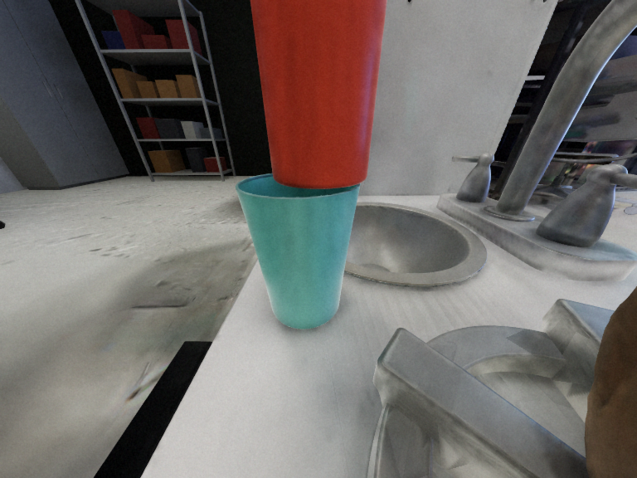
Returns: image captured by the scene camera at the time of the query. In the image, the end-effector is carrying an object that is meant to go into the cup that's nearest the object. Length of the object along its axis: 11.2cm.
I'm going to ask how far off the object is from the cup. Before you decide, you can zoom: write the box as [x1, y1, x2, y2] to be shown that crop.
[120, 0, 470, 350]
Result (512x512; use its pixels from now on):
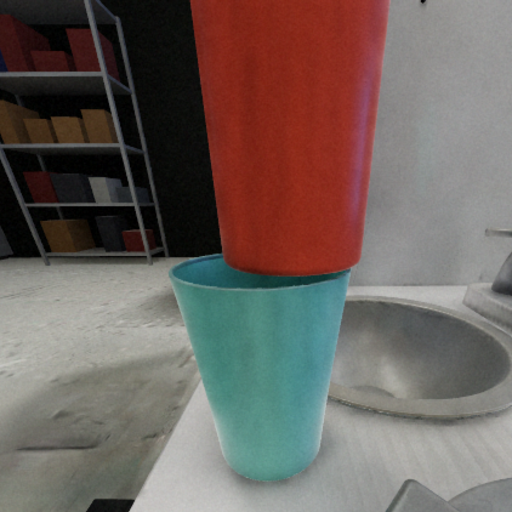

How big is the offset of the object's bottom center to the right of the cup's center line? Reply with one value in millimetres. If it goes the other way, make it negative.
8.0

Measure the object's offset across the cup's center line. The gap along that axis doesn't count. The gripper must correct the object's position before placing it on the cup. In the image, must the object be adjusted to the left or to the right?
To the left
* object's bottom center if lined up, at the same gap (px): (261, 258)
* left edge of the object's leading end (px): (225, 263)
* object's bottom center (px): (292, 261)
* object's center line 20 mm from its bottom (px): (291, 168)
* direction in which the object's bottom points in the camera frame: [0.01, 0.88, 0.48]

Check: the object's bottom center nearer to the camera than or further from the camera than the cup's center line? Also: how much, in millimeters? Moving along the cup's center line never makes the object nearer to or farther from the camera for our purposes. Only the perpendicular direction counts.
5.9 mm nearer

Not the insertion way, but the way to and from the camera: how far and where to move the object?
5.9 mm farther from the camera
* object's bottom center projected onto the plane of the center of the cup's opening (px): (292, 268)
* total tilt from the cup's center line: 0 degrees
